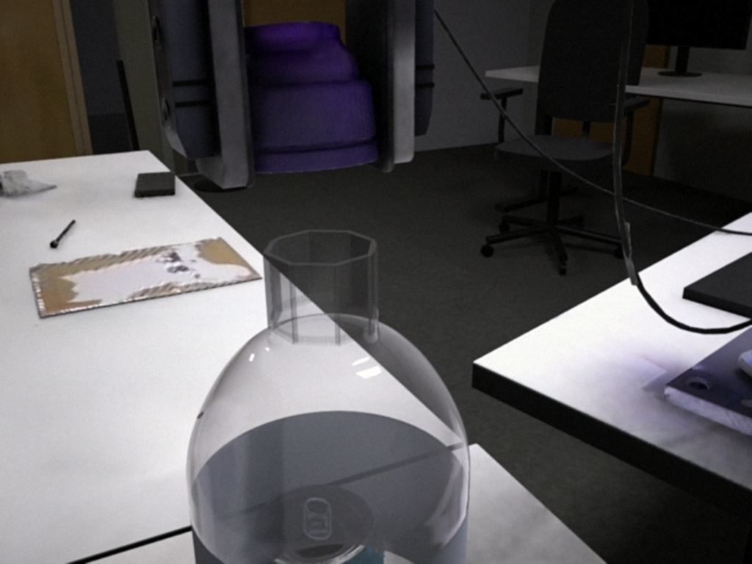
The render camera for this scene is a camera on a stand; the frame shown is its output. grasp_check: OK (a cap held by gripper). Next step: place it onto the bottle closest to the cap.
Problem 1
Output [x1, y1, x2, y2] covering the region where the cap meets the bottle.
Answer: [130, 0, 530, 400]
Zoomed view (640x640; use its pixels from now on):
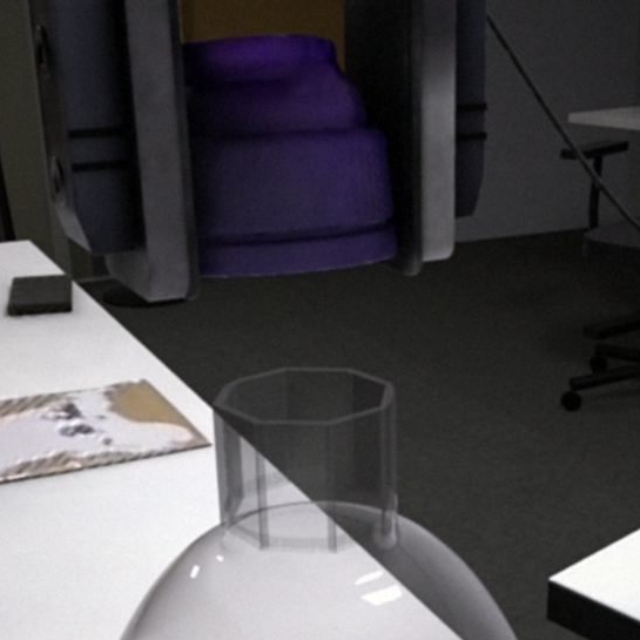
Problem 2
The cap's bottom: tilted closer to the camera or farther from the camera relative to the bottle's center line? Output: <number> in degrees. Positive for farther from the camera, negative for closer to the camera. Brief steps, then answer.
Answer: Bottom at (280,262)
20 mm back along its center line: (265,110)
If it were straight, that would be at (273,110)
The difference has a component of 1.9 px farther from the camera
At about 0.78 px/mm, that's 1.9 / 0.78 = 2.4 mm
Its back end leans asin(2.4 / 20) = 7° that way, so its bottom points closer to the camera
So: -7
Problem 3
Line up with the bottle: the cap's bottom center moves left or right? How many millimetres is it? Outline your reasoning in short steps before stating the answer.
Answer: Bottom at (280,262), bottle at (305,393)
Gap along the axis ≈ 19.5 mm
Pushed straight on, it lands at (285,397)
Its miss has a component of 19.5 px left
Scale that way ≈ 7.01 px/mm
Offset = 19.5 / 7.01 = 2.8 mm
So: 2.8 mm right
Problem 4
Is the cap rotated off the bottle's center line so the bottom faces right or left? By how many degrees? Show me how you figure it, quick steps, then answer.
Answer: Bottom at (280,262)
20 mm back along its center line: (265,110)
If it were straight, that would be at (273,110)
The difference has a component of 8.1 px left
At about 7.67 px/mm, that's 8.1 / 7.67 = 1.1 mm
Its back end leans asin(1.1 / 20) = 3° that way, so its bottom points right
So: 3 degrees right
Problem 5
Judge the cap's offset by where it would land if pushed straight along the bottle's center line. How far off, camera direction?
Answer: 1.5 mm too close to the camera.
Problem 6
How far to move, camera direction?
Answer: 1.5 mm away from the camera.
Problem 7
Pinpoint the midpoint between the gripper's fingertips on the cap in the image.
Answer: (280,272)
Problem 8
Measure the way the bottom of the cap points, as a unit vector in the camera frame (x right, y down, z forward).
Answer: [0.07, 0.96, 0.26]
